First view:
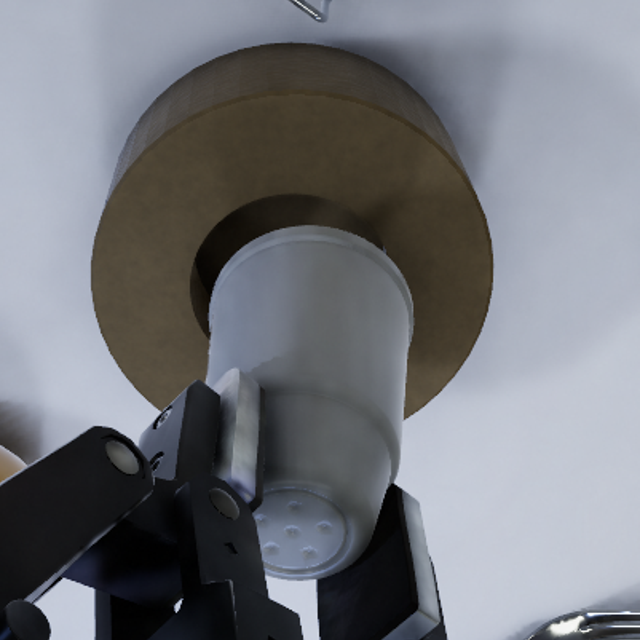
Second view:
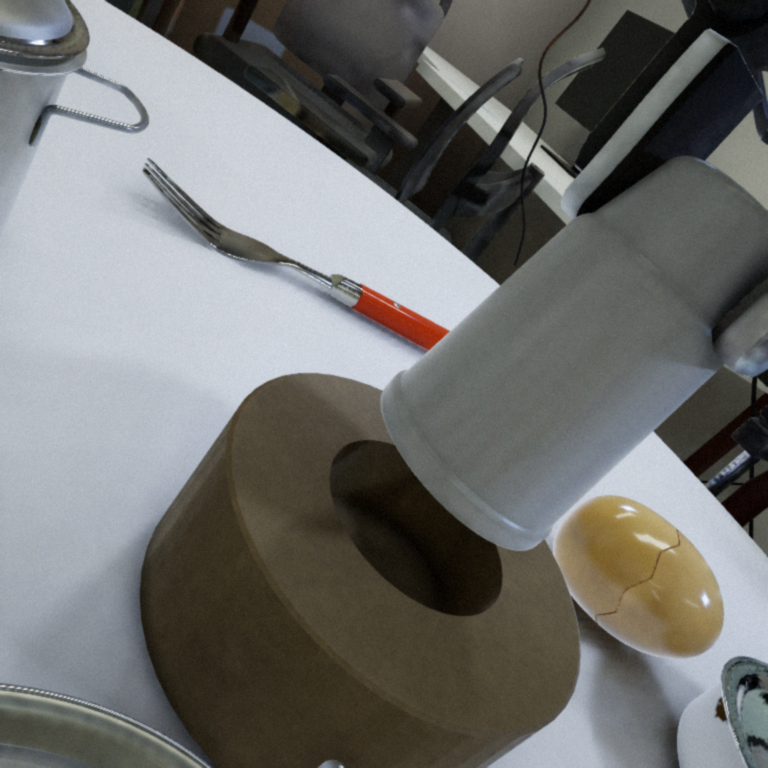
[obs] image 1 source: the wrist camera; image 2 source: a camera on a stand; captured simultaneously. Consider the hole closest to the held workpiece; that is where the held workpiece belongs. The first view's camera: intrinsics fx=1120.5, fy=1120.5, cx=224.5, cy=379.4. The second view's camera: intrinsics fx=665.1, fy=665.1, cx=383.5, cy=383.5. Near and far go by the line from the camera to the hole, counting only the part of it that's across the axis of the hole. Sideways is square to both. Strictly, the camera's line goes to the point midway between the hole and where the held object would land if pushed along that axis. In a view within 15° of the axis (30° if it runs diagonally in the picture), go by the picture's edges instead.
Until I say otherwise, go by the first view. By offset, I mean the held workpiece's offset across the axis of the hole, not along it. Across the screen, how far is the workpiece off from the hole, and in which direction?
4 mm to the right

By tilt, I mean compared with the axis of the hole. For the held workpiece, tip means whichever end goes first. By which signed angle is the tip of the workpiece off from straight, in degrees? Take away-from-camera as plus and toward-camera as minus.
-5°

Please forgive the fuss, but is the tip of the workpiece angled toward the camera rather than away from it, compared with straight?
Yes

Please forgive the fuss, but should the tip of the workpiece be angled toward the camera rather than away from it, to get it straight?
No

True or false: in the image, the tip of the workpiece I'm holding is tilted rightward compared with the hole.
True

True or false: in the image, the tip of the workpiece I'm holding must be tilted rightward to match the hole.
False

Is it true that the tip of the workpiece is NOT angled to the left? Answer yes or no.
yes

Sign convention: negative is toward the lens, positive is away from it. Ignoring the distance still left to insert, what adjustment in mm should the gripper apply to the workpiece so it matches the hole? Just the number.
4

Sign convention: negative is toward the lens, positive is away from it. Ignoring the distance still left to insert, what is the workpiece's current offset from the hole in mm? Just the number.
-4

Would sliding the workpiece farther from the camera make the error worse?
No
